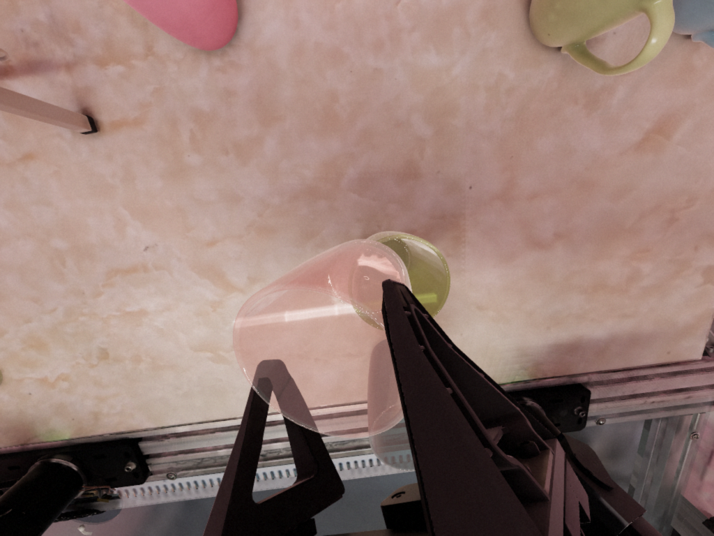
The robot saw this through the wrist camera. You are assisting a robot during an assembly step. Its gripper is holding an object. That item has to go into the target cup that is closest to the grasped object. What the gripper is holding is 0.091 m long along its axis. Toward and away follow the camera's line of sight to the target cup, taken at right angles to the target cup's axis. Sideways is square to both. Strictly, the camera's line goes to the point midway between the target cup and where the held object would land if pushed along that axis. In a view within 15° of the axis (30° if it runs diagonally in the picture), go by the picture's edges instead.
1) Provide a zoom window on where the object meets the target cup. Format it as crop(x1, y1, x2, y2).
crop(200, 120, 480, 400)
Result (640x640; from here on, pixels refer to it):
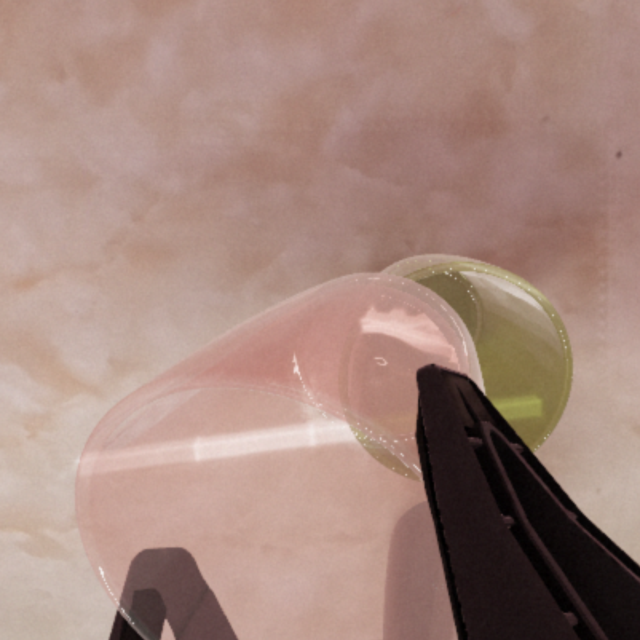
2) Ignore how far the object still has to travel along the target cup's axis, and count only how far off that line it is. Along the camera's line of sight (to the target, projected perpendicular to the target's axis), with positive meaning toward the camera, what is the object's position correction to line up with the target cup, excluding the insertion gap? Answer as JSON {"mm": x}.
{"mm": -22.4}
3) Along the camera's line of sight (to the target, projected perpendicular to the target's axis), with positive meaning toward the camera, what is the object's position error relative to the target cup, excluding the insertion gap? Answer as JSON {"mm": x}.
{"mm": 22.4}
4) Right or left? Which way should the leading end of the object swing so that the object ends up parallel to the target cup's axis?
left
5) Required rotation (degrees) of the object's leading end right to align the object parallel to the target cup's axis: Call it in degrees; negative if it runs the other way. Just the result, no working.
-20
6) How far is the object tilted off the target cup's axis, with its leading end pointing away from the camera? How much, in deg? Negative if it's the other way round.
-1
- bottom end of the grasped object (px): (380, 363)
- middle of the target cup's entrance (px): (457, 380)
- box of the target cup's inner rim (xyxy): [348, 273, 566, 480]
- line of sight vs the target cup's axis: 23°
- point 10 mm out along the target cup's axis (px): (463, 391)
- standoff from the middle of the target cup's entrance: 0.0162 m
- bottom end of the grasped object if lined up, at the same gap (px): (466, 397)
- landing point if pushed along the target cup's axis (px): (377, 348)
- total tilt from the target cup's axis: 20°
